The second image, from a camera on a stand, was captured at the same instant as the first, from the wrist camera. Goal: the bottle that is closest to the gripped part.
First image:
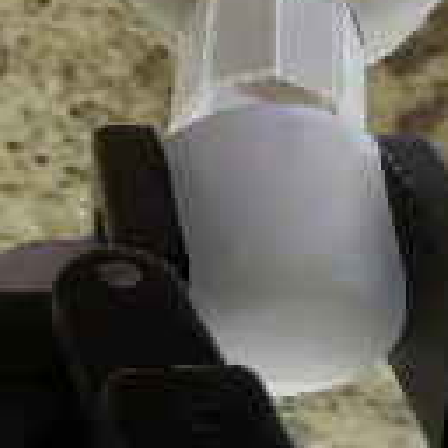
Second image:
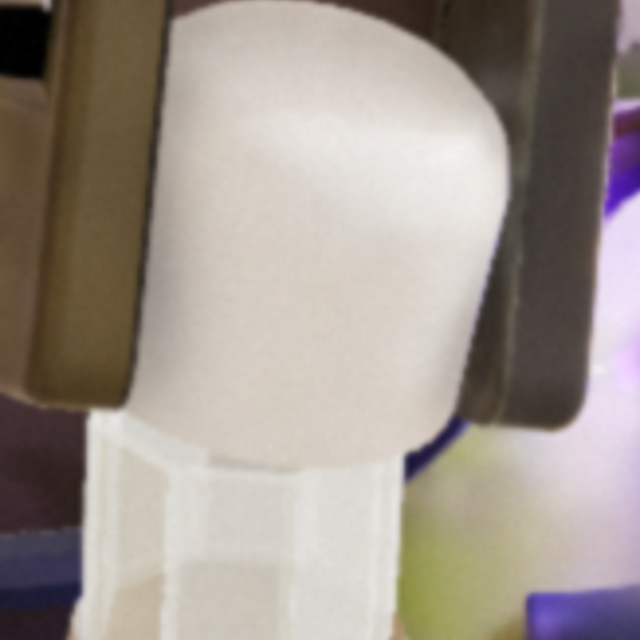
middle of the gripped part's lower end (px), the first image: (261, 179)
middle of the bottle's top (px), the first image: (266, 140)
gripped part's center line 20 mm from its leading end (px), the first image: (282, 323)
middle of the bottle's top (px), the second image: (248, 405)
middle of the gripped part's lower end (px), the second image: (255, 357)
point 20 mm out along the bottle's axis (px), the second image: (257, 150)
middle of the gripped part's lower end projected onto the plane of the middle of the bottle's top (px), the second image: (253, 418)
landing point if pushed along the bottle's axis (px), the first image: (262, 150)
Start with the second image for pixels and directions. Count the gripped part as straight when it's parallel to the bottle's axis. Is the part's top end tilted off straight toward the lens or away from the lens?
Toward the lens, 3 degrees.
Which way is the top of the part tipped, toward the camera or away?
toward
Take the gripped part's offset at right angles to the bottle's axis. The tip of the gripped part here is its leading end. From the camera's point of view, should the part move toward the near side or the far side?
Toward the far side.
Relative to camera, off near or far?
Near
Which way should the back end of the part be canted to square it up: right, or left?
It should be canted left.
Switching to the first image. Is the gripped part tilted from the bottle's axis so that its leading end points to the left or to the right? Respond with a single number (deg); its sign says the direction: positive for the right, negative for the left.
-9
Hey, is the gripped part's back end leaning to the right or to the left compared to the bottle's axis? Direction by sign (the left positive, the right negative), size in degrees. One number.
-9
